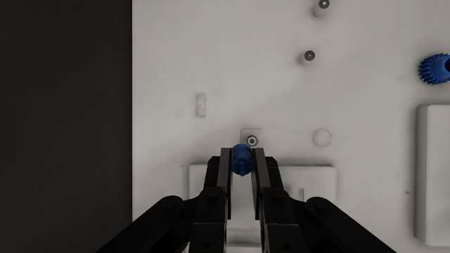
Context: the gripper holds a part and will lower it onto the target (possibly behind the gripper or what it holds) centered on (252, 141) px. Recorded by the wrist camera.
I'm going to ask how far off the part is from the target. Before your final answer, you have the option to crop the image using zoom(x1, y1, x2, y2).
zoom(190, 110, 290, 210)
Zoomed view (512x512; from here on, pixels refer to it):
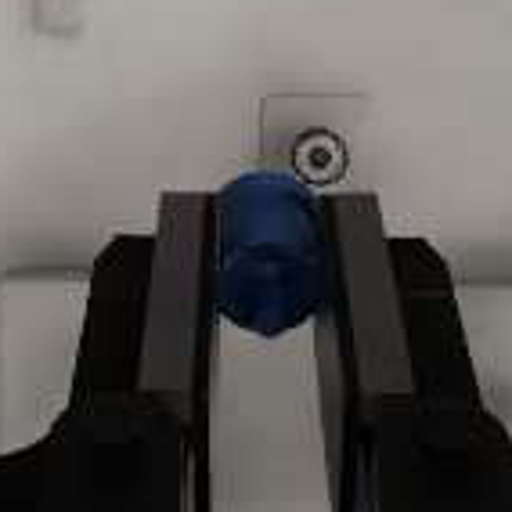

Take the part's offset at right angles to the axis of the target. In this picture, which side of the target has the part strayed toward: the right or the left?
It has strayed toward the left.

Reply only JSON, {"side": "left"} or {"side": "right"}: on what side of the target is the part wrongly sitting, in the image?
{"side": "left"}

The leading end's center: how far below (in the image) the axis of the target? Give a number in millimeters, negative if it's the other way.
5

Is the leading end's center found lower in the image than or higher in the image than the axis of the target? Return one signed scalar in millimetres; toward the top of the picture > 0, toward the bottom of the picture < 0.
-5

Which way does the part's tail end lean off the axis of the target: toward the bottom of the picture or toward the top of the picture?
down

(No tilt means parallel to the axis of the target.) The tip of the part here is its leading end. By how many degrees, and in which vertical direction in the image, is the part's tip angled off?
26° up

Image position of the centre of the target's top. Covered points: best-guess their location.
(320, 158)

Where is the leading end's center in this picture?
(265, 218)

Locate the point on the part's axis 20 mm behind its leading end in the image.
(268, 314)

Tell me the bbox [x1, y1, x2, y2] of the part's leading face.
[207, 168, 322, 266]

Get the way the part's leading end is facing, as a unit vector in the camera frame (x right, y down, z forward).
[0.04, -0.45, 0.89]

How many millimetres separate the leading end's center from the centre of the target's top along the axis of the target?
Hard to tell when looking along the axis: roughly 23 to 45 mm. A side view would help.

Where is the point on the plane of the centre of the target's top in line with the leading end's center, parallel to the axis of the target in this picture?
(266, 191)
